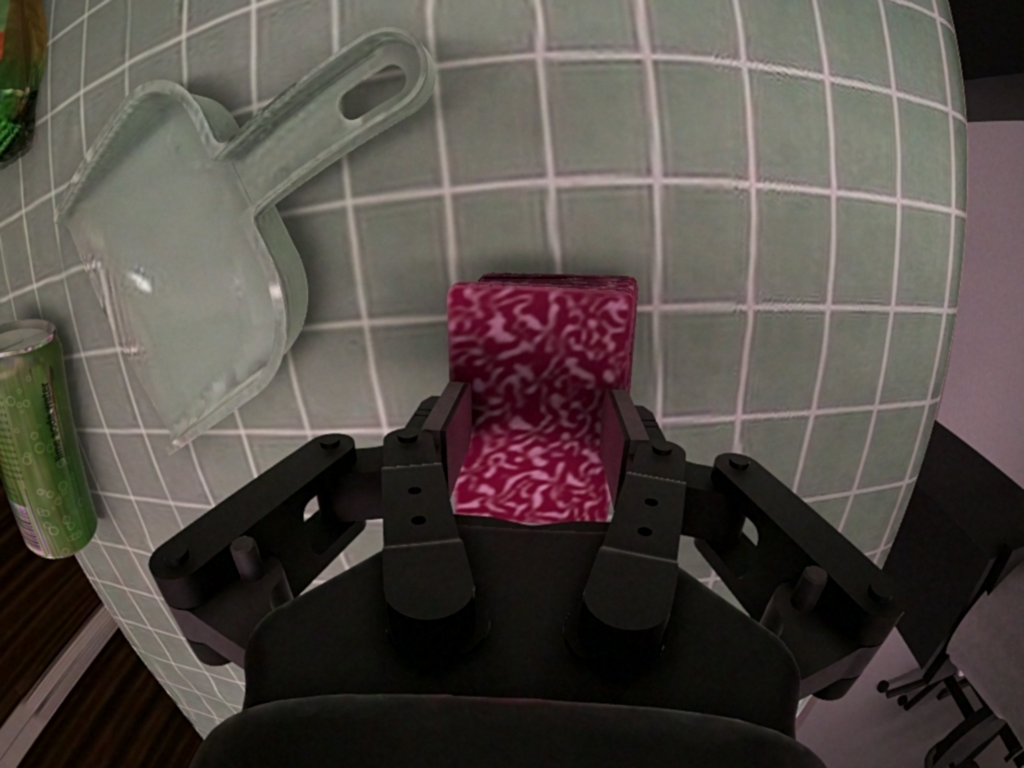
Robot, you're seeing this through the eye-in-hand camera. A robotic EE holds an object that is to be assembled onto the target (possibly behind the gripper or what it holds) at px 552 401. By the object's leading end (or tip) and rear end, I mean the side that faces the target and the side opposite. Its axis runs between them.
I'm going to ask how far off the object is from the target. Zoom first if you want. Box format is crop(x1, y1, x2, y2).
crop(240, 180, 680, 620)
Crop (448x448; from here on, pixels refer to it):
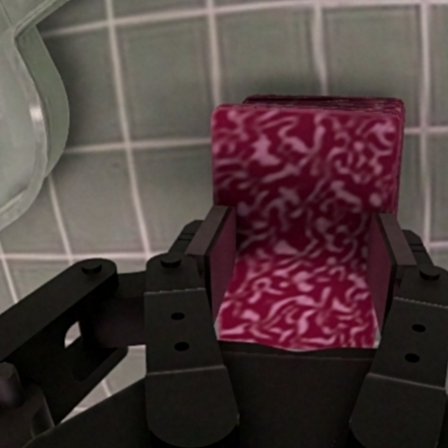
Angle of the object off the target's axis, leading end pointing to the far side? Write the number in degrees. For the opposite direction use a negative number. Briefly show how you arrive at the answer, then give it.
Leading end at (302, 240)
10 mm back along its center line: (302, 254)
If it were straight, that would be at (302, 254)
The difference has a component of 0.5 px to the far side
At about 2.88 px/mm, that's 0.5 / 2.88 = 0.2 mm
Its rear end leans asin(0.2 / 10) = 1° that way, so its leading end points to the near side
So: -1
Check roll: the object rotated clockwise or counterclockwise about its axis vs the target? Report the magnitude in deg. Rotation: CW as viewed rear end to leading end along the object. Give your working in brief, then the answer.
Across its leading end, its midline runs from (216, 235) to (388, 244)
Matched to the target, that would run from (216, 237) to (388, 242)
So it's rolled about 1° clockwise
So: 1 degree clockwise
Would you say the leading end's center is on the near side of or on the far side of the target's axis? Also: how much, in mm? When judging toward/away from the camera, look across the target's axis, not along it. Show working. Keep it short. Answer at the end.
Leading end at (302, 240), target at (318, 225)
Gap along the axis ≈ 19.1 mm
Pushed straight on, it lands at (302, 217)
Its miss has a component of 8.5 px to the near side
Scale that way ≈ 2.53 px/mm
Offset = 8.5 / 2.53 = 3.4 mm
So: 3.4 mm to the near side
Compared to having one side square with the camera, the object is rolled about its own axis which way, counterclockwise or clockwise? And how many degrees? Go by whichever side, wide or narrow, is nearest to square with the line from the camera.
1 degree clockwise
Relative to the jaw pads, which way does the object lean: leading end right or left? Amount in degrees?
Can't tell exactly from this view: somewhere between 27 degrees left and 8 degrees right. A closer look or another angle would help.
